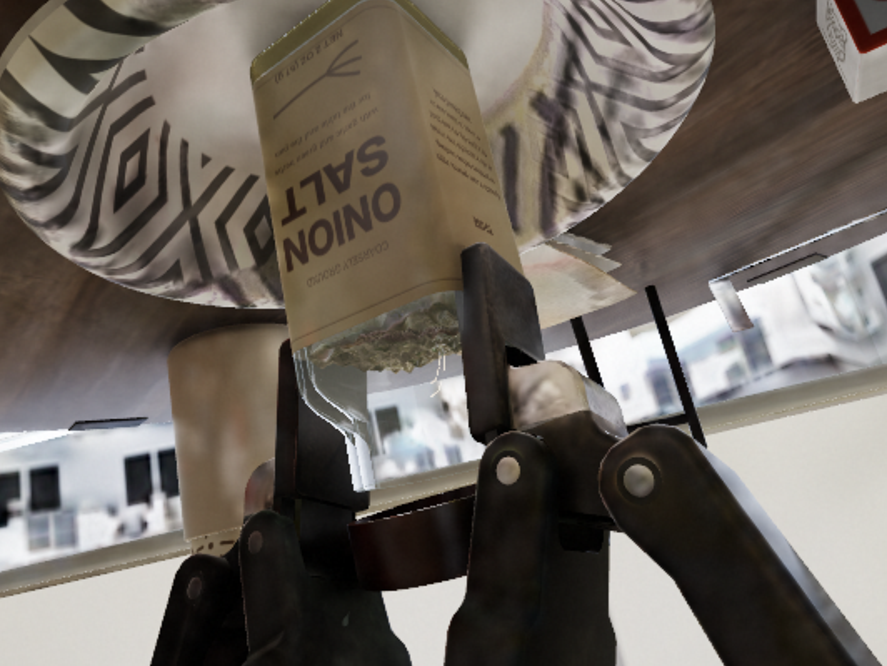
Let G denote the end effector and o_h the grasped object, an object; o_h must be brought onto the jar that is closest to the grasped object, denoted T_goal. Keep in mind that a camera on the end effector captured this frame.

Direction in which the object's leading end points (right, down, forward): [-0.26, -0.94, 0.20]
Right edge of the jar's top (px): [540, 451]
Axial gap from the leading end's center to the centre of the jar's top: 4.7 mm
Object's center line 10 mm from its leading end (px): [465, 544]
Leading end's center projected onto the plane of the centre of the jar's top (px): [447, 471]
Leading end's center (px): [451, 494]

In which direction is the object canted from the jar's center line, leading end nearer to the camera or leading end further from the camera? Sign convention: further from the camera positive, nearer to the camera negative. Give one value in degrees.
-3.8

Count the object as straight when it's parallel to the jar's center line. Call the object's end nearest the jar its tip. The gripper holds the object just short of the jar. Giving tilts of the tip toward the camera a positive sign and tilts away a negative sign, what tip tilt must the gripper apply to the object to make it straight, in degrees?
-3.8°
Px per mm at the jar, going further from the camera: 0.3

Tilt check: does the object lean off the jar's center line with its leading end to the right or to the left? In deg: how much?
Left, 3.1°

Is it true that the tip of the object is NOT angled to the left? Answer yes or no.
no

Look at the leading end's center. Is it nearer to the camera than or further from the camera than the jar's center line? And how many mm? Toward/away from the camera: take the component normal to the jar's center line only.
Hard to tell from this view: probably between 20.0 mm nearer and 7.0 mm further. I'd look again from closer, or from another side.
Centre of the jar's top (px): [447, 471]
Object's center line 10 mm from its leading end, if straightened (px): [462, 545]
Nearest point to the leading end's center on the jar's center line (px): [452, 494]
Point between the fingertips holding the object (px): [399, 305]
